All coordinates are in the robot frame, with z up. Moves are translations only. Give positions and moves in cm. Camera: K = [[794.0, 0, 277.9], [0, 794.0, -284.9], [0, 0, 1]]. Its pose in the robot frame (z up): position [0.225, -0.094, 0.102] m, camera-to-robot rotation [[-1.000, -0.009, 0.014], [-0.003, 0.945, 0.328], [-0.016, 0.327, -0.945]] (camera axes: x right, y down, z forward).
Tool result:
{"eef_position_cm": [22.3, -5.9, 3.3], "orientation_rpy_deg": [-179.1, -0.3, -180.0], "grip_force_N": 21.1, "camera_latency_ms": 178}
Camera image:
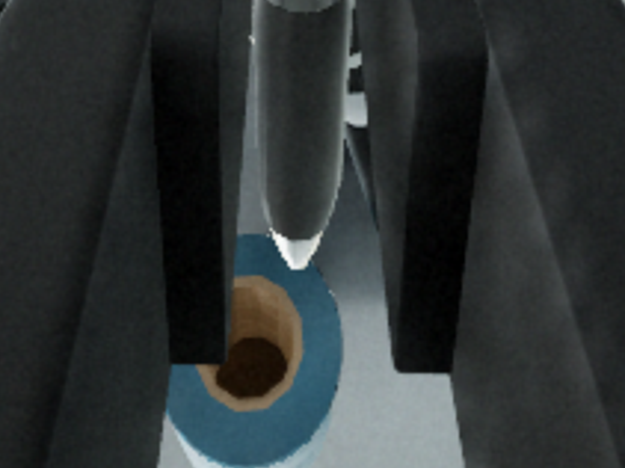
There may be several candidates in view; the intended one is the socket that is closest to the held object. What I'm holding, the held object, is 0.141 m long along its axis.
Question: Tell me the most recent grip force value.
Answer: 21.1 N
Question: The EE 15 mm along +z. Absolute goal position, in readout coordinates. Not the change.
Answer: [22.3, -5.9, 4.8]
